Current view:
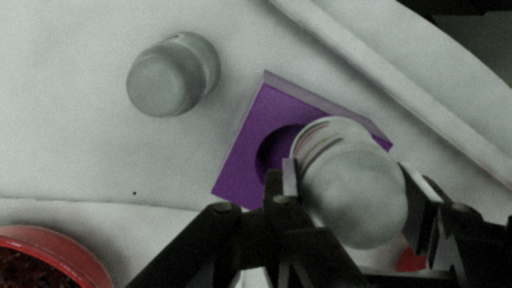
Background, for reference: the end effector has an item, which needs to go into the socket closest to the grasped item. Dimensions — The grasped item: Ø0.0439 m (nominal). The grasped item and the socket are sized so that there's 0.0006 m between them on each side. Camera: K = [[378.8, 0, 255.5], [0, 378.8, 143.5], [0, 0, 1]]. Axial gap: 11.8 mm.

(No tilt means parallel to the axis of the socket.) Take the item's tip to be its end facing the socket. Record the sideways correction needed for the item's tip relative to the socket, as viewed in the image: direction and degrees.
Right, 2°
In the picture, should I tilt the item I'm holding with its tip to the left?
No
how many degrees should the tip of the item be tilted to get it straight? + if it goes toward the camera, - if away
+6°
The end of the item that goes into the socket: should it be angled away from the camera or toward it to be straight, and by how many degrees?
Toward the camera, 6°
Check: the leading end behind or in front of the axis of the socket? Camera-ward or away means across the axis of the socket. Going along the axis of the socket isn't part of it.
in front
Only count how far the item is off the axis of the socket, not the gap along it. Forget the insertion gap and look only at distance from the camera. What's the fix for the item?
Move it away from the camera.
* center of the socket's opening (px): (296, 163)
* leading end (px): (332, 158)
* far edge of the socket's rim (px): (306, 199)
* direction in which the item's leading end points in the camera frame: [0.04, -0.22, 0.97]
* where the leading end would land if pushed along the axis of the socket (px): (329, 150)
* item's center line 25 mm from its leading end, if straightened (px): (341, 179)
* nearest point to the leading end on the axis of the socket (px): (297, 172)
